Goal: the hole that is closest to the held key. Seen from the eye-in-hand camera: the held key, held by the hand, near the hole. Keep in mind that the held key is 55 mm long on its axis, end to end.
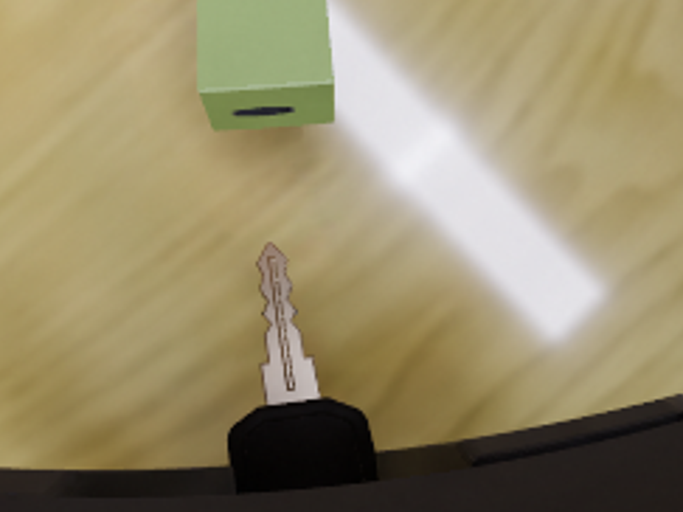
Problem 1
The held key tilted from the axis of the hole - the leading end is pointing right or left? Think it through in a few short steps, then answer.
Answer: Leading end at [269, 243]
30 mm back along its center line: [299, 438]
If it were straight, that would be at [282, 439]
The difference has a component of 16.7 px right
At about 7.03 px/mm, that's 16.7 / 7.03 = 2.4 mm
Its back end leans asin(2.4 / 30) = 5° that way, so its leading end points left
Final answer: Left
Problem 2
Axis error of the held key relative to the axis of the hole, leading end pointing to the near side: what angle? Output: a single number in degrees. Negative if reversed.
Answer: 2
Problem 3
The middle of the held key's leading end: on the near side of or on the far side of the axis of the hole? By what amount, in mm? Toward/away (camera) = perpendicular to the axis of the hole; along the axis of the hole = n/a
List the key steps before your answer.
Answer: Leading end at [269, 243], hole at [263, 111]
Gap along the axis ≈ 22.8 mm
Pushed straight in, it lands at [262, 106]
Its miss has a component of 5.1 px to the near side
Scale that way ≈ 2.41 px/mm
Offset = 5.1 / 2.41 = 2.1 mm
Final answer: Near side, 2.1 mm
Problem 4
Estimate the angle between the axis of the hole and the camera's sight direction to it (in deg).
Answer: 67°
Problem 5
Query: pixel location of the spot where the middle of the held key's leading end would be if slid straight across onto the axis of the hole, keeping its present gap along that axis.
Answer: [270, 246]
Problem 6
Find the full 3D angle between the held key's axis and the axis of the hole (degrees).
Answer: 5°
